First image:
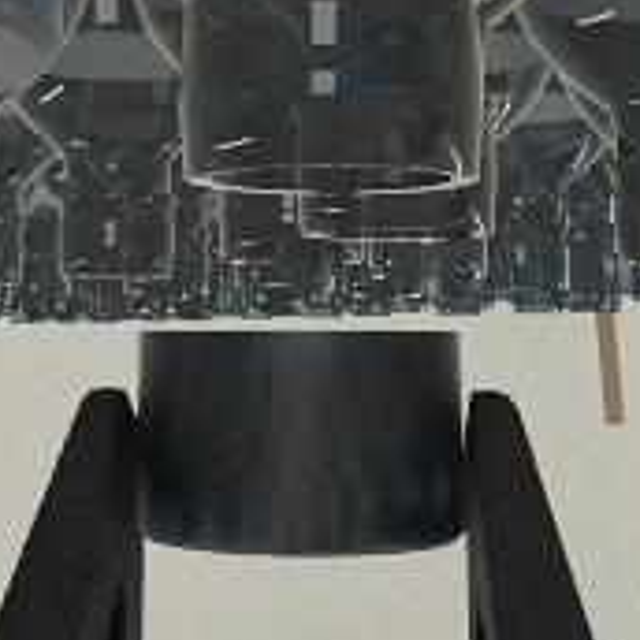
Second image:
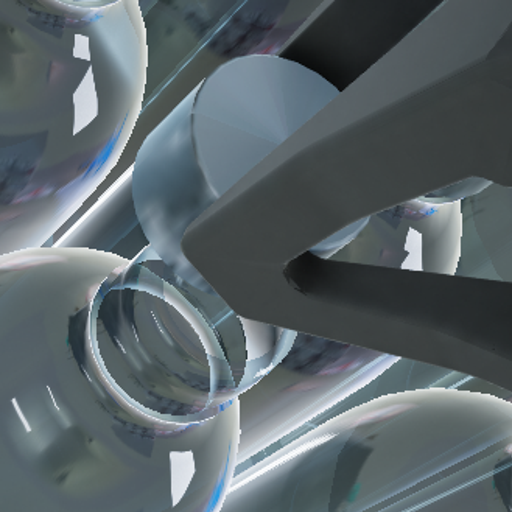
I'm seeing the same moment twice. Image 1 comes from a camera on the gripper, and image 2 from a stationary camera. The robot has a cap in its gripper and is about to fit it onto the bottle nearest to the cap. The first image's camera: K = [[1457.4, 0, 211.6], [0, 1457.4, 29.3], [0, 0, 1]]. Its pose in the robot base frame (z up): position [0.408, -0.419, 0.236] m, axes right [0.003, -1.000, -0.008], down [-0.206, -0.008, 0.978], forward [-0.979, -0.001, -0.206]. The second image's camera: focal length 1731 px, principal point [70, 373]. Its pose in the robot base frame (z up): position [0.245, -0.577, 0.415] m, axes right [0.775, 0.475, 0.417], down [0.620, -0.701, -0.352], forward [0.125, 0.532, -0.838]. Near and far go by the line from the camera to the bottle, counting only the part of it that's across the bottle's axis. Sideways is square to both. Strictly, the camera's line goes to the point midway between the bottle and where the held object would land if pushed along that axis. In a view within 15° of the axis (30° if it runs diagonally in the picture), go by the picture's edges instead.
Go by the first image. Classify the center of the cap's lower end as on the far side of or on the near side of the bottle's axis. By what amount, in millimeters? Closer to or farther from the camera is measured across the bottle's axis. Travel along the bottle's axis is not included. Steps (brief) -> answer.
The first image: leading end at [298, 331], bottle at [330, 180]
The second image: leading end at [224, 206], bottle at [225, 295]
Let g be the gap along the axis, d the offset away from the first image's camera, and s the offset to the right in the first image
s ≈ -2.9 mm
In the first image it looks 13.2 mm out along the axis: 0.99 g + 0.1 d = 13.2
In the second image it looks -9.6 mm across the axis (down is positive): -0.94 d + 0.33 s = -9.6
Solving: g = 12.4 mm, d = 9.2 mm
So: 9.2 mm to the far side

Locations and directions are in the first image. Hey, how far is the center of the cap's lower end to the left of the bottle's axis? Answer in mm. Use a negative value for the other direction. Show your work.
Leading end at [298, 331], bottle at [330, 180]
Gap along the axis ≈ 12.3 mm
Pushed straight on, it lands at [297, 191]
Its miss has a component of 33.1 px left
Scale that way ≈ 11.59 px/mm
Offset = 33.1 / 11.59 = 2.9 mm
So: 2.9

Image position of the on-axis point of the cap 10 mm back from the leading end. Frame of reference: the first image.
[299, 449]

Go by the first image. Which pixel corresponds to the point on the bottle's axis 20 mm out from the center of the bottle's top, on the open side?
[333, 428]

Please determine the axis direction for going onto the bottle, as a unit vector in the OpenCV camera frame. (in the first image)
[0.01, -0.98, 0.21]

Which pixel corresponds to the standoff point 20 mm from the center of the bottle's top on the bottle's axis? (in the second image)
[300, 236]

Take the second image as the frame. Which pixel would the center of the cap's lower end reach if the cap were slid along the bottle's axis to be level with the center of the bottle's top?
[181, 243]
